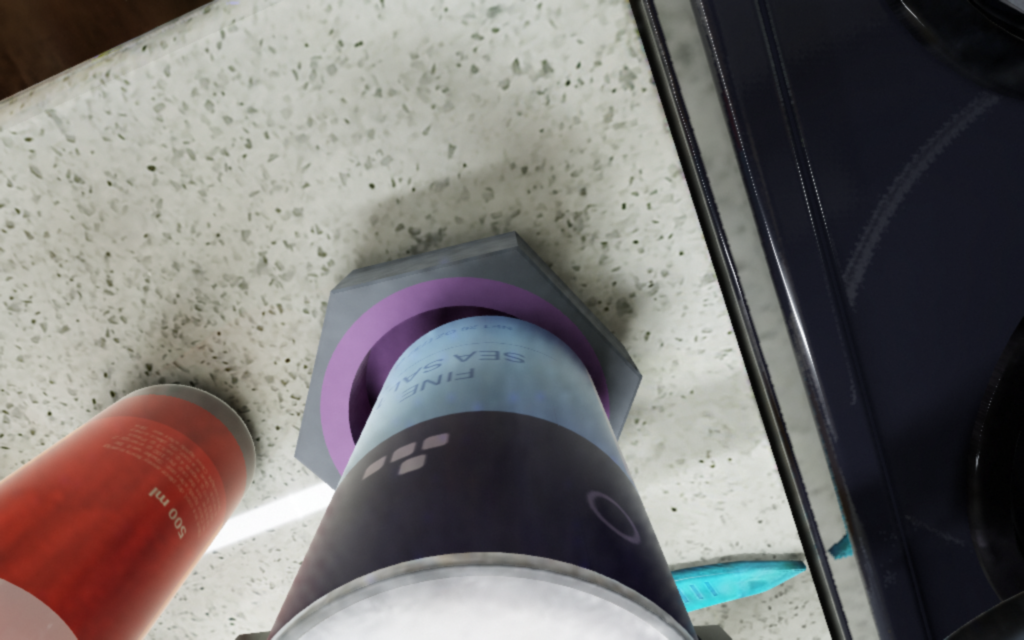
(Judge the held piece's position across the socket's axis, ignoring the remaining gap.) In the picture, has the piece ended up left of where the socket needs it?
No
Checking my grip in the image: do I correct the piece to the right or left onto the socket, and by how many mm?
Left, 9.1 mm
